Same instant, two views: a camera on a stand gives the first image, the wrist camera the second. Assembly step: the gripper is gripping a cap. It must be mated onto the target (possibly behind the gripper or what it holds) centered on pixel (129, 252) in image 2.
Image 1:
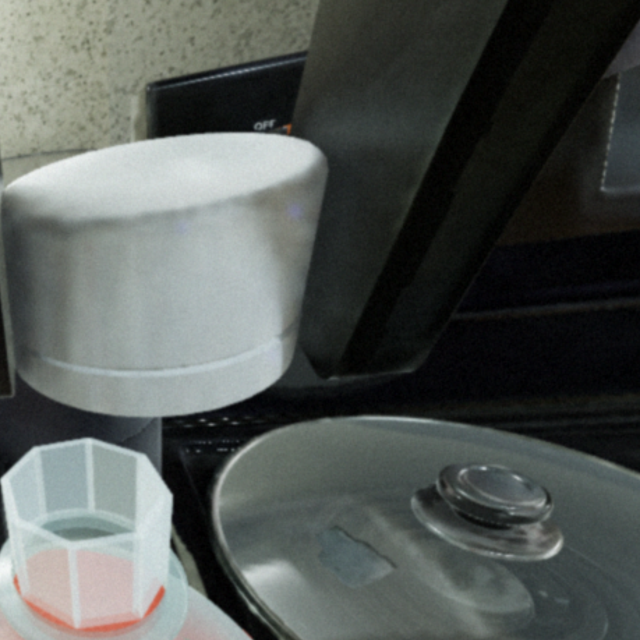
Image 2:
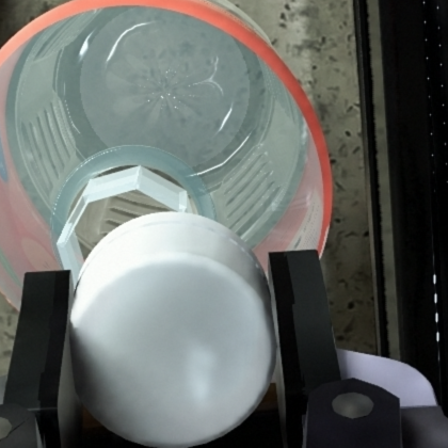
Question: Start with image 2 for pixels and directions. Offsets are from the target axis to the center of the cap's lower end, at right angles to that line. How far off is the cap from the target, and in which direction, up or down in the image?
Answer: 2.7 mm down

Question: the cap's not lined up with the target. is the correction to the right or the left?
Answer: to the left

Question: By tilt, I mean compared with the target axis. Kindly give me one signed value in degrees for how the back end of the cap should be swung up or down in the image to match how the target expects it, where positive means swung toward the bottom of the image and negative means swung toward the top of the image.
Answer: -4°

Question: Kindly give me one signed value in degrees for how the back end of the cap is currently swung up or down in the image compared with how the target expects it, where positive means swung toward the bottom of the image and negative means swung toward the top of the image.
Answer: +4°
